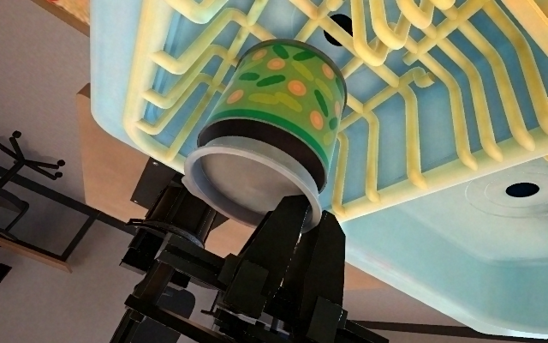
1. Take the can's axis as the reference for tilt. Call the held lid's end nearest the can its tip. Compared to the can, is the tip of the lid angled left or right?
Right.

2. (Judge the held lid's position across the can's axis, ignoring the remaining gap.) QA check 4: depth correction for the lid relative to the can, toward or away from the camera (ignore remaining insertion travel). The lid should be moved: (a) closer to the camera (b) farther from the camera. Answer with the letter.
a

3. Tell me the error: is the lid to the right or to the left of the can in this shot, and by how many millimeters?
To the right, 1 millimeter

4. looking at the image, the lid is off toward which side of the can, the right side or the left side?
the right side

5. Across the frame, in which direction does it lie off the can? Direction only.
right
